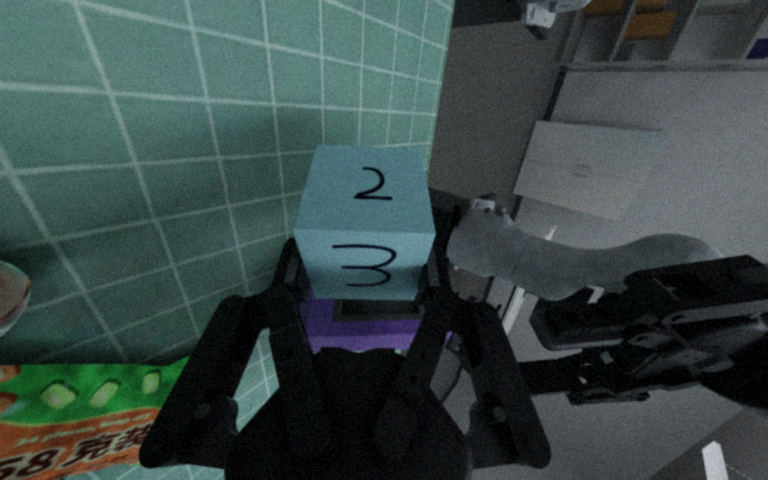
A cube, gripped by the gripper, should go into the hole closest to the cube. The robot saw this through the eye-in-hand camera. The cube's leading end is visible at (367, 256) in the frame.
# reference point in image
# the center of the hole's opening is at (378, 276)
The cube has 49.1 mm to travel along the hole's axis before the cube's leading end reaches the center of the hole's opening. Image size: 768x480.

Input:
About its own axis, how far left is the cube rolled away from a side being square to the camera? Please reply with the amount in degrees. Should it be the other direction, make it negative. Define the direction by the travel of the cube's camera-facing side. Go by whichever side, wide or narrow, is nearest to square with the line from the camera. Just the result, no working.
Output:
2

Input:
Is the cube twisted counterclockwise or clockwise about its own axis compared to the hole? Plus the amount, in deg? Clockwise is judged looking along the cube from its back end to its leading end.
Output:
clockwise, 2°

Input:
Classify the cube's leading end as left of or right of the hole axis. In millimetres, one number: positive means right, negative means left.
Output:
-10

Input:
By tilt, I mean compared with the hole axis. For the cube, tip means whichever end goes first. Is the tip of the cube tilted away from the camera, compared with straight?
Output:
Yes

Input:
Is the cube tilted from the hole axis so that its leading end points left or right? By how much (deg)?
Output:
left, 1°

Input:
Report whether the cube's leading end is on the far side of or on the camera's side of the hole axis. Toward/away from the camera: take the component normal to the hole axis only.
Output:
camera's side

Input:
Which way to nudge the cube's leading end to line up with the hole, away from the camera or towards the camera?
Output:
away

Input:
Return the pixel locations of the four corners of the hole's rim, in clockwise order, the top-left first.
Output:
(344, 246), (410, 245), (420, 313), (339, 315)

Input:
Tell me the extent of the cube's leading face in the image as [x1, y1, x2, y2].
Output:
[315, 220, 414, 300]

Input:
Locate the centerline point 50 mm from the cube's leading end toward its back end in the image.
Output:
(367, 207)

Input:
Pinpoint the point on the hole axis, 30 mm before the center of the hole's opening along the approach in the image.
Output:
(379, 257)

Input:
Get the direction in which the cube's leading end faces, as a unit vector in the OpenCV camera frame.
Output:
[-0.05, 0.62, 0.78]

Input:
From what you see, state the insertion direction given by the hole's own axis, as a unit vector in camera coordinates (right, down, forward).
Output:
[-0.03, 0.65, 0.76]

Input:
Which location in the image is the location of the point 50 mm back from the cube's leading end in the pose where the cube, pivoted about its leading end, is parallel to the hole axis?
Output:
(365, 205)
